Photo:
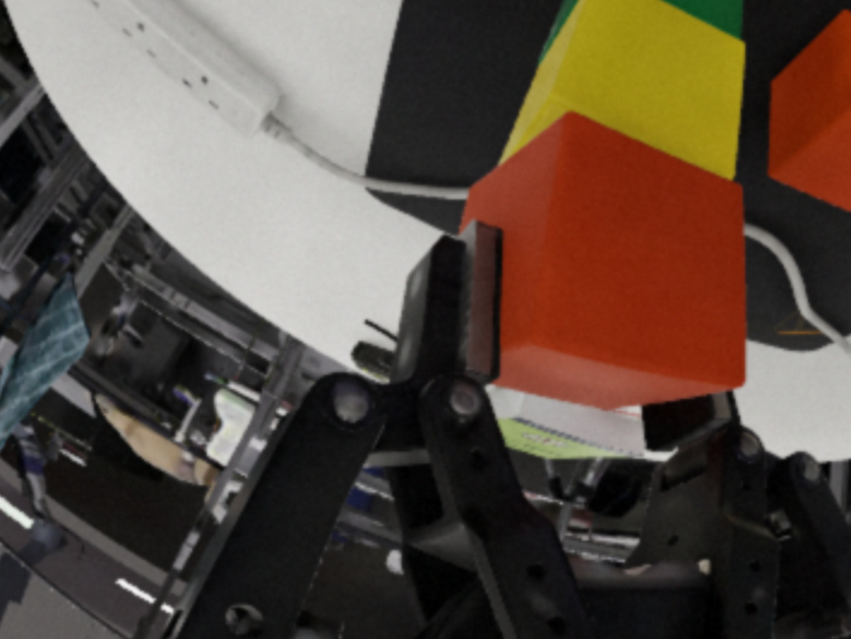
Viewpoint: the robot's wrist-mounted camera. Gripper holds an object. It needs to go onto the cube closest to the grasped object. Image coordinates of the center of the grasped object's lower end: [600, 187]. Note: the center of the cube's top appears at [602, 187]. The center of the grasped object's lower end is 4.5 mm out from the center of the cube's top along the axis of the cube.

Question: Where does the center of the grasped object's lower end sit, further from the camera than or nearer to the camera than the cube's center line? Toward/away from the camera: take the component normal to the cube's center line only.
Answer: nearer
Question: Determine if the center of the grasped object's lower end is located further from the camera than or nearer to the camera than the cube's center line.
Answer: nearer
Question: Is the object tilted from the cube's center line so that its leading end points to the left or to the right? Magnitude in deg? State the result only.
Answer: left, 7.6°
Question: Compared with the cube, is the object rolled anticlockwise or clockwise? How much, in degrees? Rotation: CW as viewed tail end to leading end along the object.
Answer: clockwise, 10.5°
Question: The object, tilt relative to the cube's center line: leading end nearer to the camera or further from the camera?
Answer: nearer
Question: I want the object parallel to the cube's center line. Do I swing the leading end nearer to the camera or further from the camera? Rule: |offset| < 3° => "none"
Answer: further
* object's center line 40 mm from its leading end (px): [582, 343]
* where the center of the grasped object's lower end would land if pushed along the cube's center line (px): [604, 173]
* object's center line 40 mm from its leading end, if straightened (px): [559, 335]
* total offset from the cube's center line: 7 mm
